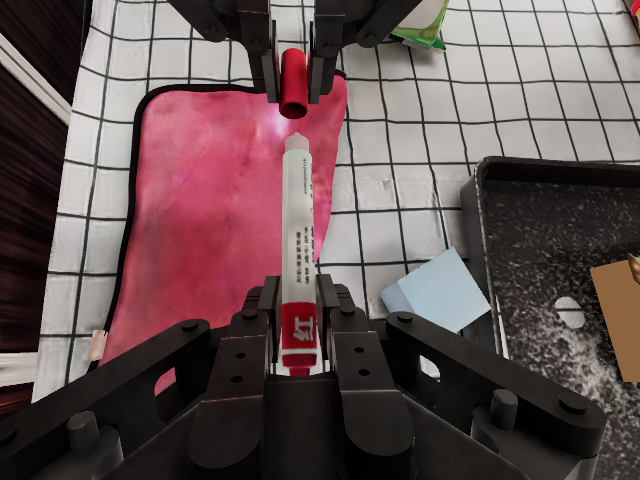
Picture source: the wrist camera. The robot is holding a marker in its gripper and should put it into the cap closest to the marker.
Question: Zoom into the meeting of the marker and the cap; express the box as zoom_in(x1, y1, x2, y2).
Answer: zoom_in(230, 70, 380, 220)
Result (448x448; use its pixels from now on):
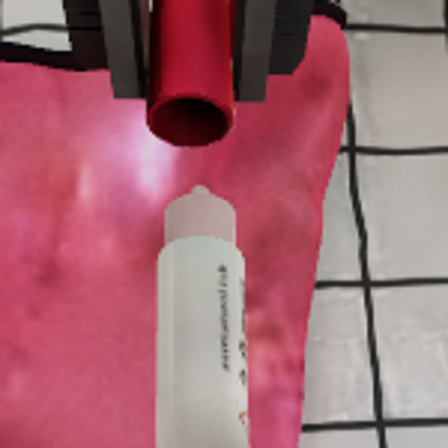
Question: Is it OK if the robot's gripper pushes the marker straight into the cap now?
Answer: No. Swing the marker's tail end 5° away from the camera, pivoting on its leading end. Move the marker 1.8 mm left. Then push it straight in.
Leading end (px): (200, 187)
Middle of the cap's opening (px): (189, 122)
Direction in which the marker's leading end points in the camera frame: [-0.03, -0.94, 0.35]
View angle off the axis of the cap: 54°
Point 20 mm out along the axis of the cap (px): (190, 219)
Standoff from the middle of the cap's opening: 13.4 mm
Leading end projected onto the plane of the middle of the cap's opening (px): (199, 123)
